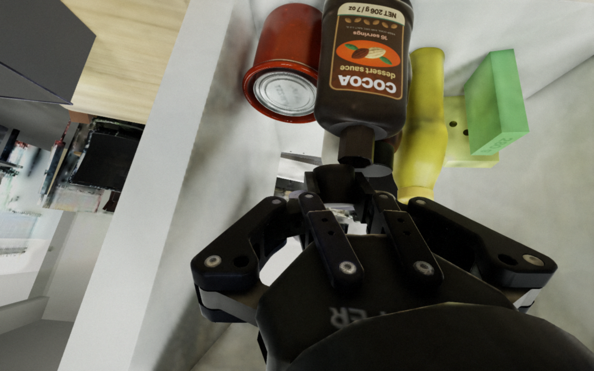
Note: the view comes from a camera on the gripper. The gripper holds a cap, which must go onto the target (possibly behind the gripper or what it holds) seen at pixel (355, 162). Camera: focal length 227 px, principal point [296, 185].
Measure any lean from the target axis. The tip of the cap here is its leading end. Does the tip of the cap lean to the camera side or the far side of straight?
It leans to the camera side, by 5°.

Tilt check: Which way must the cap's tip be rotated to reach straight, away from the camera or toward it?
The tip must be rotated 5° away from the camera.

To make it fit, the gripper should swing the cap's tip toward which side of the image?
Right

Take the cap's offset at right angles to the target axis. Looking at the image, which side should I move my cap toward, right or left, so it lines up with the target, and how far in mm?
Right, 14.9 mm
